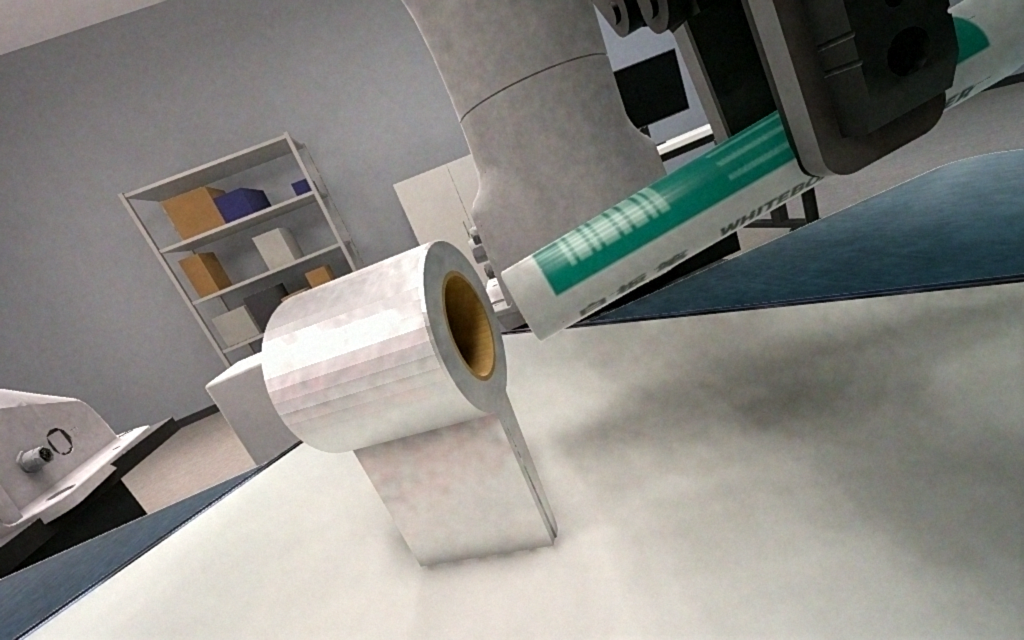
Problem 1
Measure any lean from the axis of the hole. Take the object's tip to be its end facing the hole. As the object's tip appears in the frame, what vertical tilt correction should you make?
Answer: Tip tilted up
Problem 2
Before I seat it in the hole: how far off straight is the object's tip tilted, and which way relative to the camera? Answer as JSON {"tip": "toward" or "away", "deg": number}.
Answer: {"tip": "toward", "deg": 11}
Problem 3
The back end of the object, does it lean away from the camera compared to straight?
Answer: Yes
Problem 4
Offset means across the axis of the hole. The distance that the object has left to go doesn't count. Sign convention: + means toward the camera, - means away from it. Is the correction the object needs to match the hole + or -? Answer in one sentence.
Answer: The correction is +.
